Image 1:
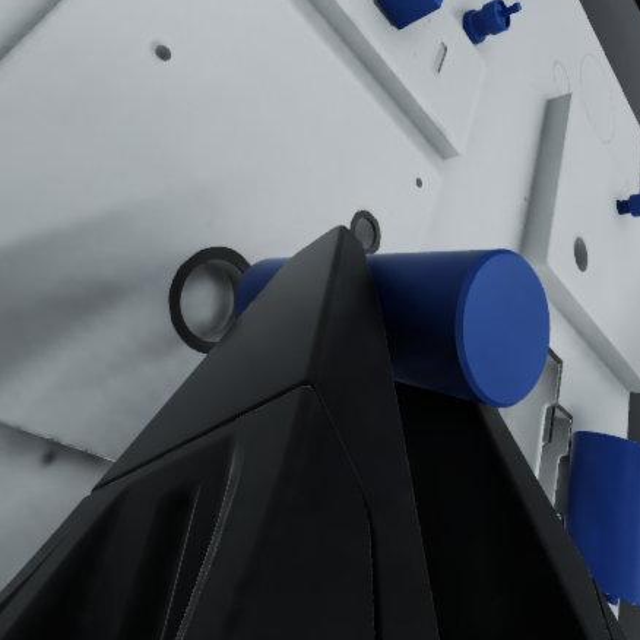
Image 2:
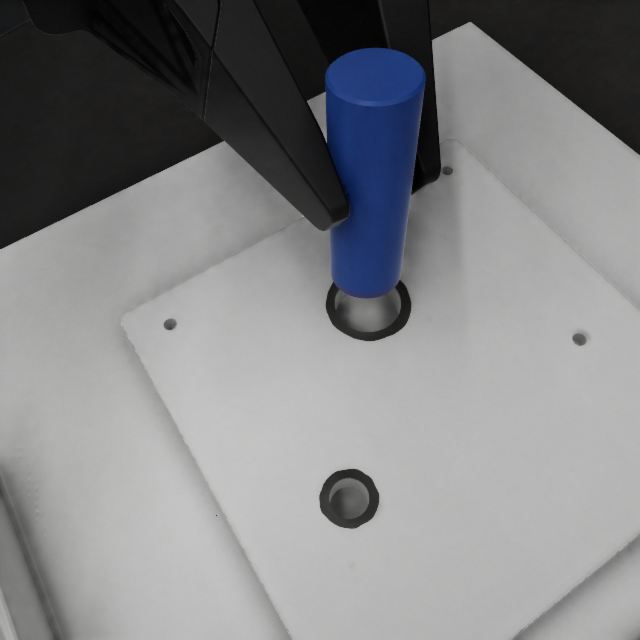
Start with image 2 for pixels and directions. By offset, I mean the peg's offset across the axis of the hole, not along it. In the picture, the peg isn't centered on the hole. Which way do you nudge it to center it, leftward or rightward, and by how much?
Rightward, 1.0 mm
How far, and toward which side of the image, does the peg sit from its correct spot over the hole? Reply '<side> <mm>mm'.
left 1.0mm
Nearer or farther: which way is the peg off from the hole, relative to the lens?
Nearer
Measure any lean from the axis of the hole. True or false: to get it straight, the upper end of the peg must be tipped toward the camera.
True
